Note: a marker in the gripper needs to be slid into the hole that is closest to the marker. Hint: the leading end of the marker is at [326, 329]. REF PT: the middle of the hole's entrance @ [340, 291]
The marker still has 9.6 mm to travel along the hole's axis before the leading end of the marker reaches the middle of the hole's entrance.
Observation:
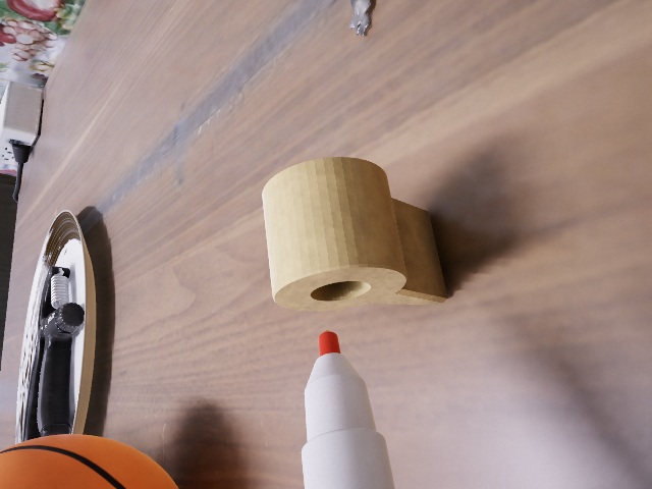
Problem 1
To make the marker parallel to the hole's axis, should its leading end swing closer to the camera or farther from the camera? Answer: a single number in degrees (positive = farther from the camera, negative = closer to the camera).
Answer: -20

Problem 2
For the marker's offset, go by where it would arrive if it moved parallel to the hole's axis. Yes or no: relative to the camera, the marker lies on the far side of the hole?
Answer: No

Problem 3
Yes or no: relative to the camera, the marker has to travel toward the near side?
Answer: No

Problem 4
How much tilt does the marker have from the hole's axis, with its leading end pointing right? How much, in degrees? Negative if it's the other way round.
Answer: -1

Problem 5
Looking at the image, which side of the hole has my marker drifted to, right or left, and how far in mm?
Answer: Left, 4 mm

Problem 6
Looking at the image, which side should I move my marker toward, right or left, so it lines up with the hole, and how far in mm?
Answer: Right, 4 mm
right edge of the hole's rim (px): [370, 287]
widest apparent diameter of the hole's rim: 61 px
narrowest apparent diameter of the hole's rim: 18 px
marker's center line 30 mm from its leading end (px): [345, 461]
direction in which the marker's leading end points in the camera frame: [-0.12, -0.73, 0.67]
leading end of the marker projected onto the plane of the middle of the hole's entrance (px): [321, 289]
